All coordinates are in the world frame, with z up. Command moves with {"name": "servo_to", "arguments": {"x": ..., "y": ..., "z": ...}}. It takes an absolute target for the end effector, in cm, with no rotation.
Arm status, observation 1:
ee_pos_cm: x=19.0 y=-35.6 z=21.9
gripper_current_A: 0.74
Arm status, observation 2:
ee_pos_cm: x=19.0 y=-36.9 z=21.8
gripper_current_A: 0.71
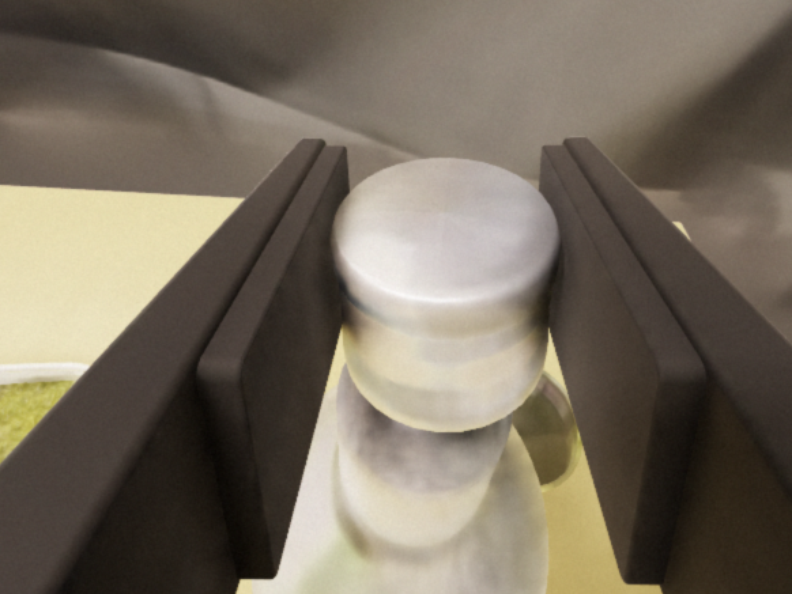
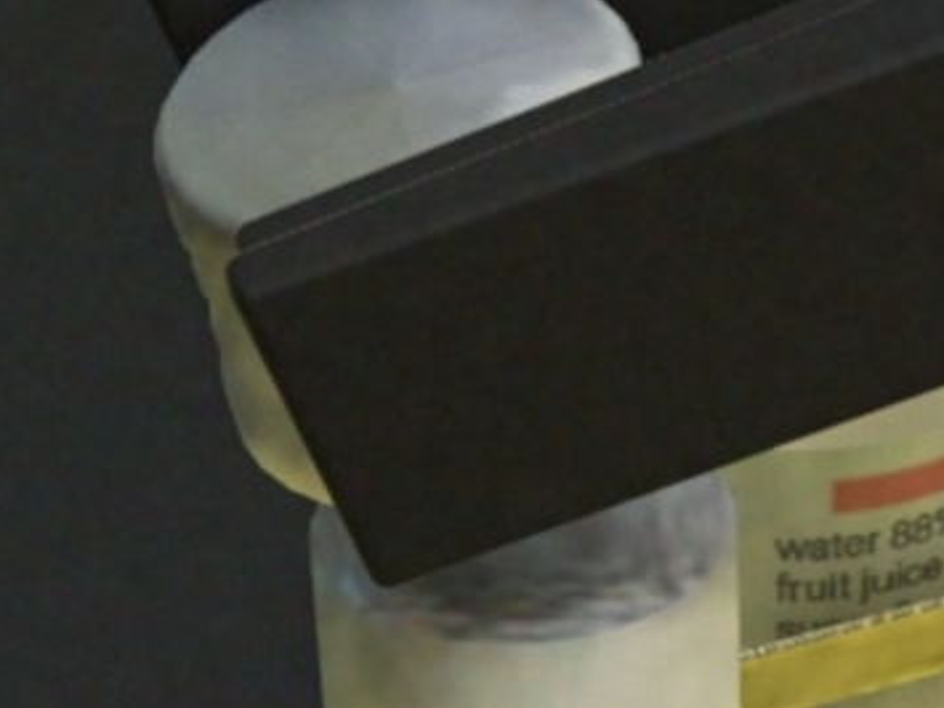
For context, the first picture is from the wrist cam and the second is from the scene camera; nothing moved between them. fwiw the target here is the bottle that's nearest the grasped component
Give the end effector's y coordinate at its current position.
-36.9

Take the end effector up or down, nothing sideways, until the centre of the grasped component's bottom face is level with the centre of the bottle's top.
{"name": "servo_to", "arguments": {"x": 19.0, "y": -36.9, "z": 20.7}}
